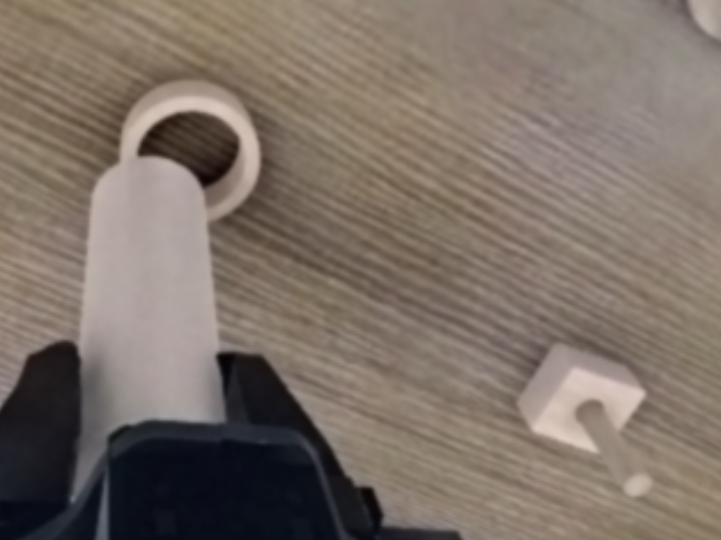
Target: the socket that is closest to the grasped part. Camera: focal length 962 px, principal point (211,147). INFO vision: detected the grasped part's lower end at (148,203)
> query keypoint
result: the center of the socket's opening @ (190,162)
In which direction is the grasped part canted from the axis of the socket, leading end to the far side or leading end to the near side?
near side

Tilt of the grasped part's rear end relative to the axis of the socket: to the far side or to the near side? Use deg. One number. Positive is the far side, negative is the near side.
8

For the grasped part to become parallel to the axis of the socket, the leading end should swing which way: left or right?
left

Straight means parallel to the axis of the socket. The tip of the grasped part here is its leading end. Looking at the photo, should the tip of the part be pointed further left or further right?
It should be pointed further left.

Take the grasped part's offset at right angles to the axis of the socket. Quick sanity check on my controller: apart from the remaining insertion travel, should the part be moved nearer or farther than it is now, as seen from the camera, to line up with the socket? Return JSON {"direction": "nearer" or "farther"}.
{"direction": "farther"}

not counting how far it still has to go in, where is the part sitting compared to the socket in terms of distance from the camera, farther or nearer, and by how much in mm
nearer, 2.9 mm

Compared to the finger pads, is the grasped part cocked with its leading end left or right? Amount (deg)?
1° right

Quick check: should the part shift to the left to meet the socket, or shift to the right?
It should shift to the right.

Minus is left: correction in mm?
12.7 mm

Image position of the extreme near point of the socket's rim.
(186,111)

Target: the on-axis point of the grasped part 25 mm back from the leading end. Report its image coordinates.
(148,262)

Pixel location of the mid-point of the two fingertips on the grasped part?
(147,402)

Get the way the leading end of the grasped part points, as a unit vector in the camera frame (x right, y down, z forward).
[-0.06, -0.51, 0.86]

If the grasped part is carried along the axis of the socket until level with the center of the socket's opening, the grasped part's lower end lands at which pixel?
(146,157)
